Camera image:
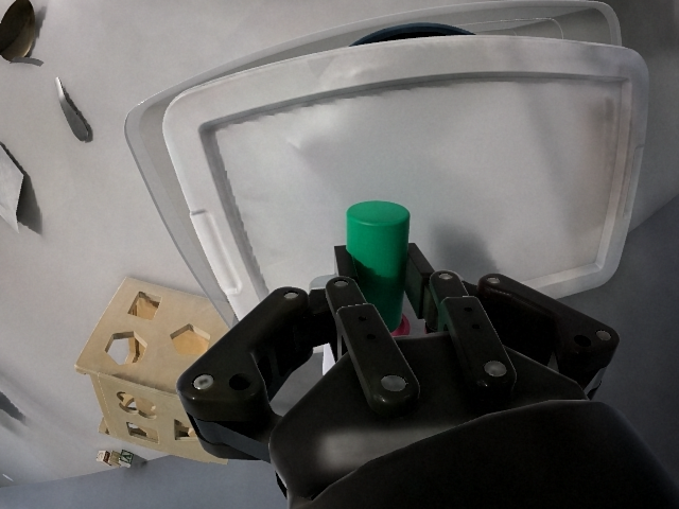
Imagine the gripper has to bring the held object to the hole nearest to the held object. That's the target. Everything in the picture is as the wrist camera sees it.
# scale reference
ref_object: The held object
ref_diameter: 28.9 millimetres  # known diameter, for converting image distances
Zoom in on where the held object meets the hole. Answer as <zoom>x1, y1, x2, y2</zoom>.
<zoom>270, 150, 480, 360</zoom>
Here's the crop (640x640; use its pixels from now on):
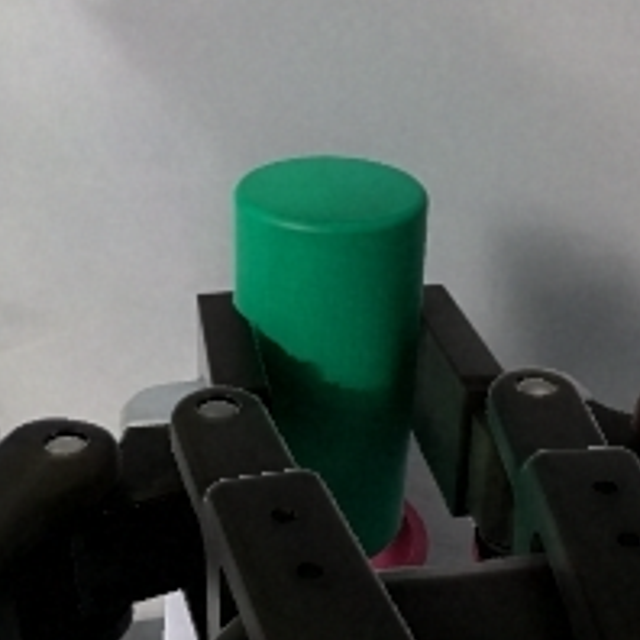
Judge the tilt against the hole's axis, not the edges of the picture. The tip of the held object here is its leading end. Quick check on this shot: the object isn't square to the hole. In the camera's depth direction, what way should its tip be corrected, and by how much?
Away from the camera, 3°
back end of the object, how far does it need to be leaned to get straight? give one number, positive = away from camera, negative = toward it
-3°
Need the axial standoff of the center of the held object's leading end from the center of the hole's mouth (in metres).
0.0028 m
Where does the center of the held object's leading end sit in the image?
[319, 518]
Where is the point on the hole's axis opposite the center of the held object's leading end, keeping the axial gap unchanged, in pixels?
[331, 519]
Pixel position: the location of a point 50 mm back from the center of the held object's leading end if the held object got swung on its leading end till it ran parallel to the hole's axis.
[362, 268]
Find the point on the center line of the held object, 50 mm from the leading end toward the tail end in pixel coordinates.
[329, 257]
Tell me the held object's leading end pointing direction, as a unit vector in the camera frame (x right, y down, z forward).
[0.02, 0.88, 0.48]
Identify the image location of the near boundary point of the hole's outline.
[318, 591]
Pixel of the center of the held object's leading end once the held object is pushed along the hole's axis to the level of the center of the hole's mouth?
[317, 529]
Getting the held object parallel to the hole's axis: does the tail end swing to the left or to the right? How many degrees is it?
right, 6°
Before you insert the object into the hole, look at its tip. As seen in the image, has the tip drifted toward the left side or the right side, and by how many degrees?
The right side, 6 degrees
